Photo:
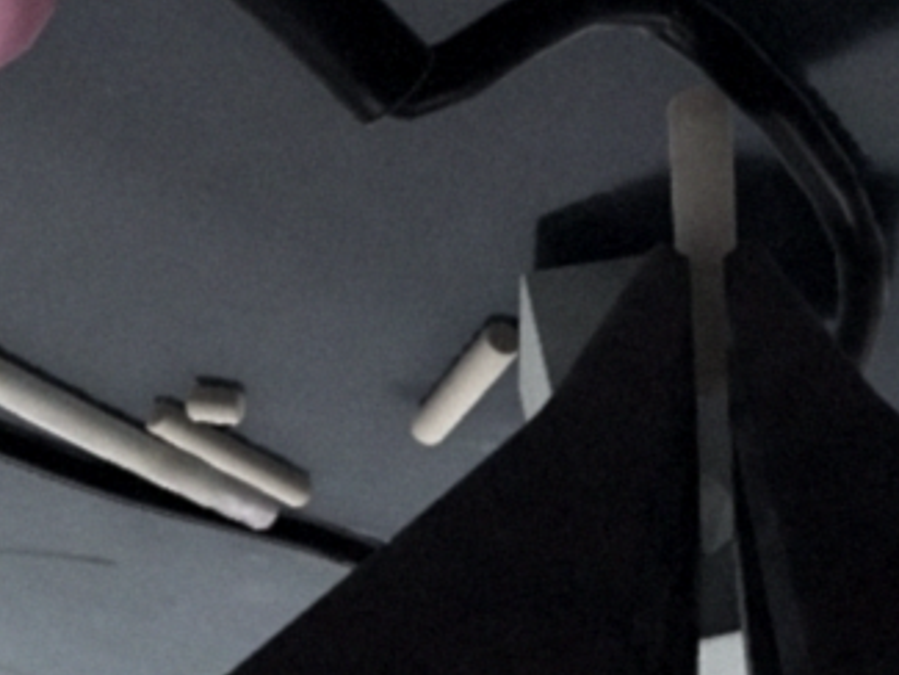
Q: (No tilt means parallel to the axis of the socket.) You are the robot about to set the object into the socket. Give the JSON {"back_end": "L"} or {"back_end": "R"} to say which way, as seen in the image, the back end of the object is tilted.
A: {"back_end": "L"}

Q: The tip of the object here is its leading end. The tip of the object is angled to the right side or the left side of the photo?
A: It is angled to the right side.

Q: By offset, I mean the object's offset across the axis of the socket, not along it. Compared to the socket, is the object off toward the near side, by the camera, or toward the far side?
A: Toward the far side, 3.5 mm.

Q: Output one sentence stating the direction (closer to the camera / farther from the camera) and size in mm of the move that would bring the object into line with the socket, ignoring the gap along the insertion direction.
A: Move it 3.5 mm closer to the camera.

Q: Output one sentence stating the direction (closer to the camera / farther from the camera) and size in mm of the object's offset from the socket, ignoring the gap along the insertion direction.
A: The object is 3.5 mm farther from the camera.

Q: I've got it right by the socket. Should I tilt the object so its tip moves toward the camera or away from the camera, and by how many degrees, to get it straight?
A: Tip away from the camera, 15.4°

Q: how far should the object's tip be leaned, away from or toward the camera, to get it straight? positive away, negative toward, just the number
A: +15.4°
